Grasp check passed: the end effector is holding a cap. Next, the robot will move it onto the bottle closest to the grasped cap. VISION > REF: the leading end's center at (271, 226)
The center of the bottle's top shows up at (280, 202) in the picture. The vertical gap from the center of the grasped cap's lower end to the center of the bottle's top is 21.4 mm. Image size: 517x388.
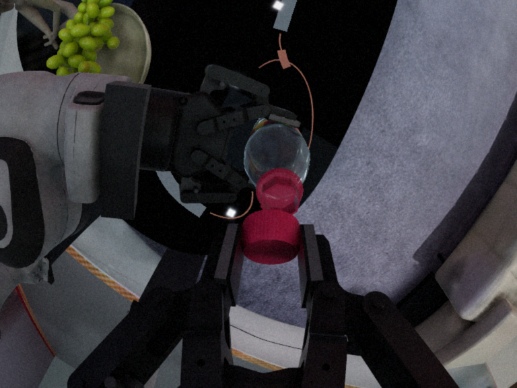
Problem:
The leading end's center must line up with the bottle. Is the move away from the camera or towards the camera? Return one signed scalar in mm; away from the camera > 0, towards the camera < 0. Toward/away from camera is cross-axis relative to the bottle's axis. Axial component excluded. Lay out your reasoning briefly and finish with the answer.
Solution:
Leading end at (271, 226), bottle at (280, 202)
Gap along the axis ≈ 21.4 mm
Pushed straight on, it lands at (271, 207)
Its miss has a component of 4.5 px away from the camera
Scale that way ≈ 1.44 px/mm
Offset = 4.5 / 1.44 = 3.1 mm
=> -3.1
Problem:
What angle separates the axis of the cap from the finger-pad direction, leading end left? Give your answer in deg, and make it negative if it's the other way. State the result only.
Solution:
0
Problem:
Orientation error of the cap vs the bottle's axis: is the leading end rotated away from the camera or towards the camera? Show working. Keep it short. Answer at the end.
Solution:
Leading end at (271, 226)
10 mm back along its center line: (270, 242)
If it were straight, that would be at (270, 237)
The difference has a component of 6.0 px away from the camera
At about 1.57 px/mm, that's 6.0 / 1.57 = 3.8 mm
Its back end leans asin(3.8 / 10) = 22° that way, so its leading end points towards the camera
=> towards
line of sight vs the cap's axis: 56°
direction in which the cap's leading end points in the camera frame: [0.05, -0.75, 0.66]
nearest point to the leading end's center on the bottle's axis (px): (281, 221)
